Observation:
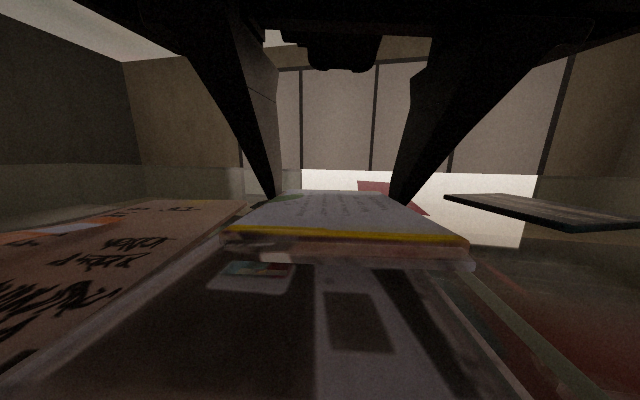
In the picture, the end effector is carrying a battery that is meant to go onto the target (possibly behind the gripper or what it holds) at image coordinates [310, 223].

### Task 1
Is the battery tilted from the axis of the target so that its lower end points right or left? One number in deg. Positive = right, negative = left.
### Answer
0
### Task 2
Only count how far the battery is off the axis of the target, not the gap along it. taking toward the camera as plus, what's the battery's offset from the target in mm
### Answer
-5.5 mm
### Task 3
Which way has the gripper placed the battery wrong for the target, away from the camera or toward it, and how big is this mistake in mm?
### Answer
Away from the camera, 5.5 mm.
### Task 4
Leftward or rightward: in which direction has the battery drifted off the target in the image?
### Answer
Rightward
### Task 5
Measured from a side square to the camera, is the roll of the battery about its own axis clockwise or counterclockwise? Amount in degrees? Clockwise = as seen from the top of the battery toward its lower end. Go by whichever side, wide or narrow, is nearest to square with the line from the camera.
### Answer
2 degrees counterclockwise
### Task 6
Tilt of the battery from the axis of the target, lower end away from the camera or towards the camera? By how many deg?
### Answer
2 degrees towards
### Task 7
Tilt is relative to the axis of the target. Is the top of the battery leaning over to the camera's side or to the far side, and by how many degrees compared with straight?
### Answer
To the far side, 2 degrees.
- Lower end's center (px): [335, 213]
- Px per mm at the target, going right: 2.4
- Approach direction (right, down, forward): [-0.01, 0.97, 0.23]
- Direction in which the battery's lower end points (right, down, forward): [-0.02, 0.98, 0.19]
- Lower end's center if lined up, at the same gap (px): [310, 216]
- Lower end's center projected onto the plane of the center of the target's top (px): [334, 219]
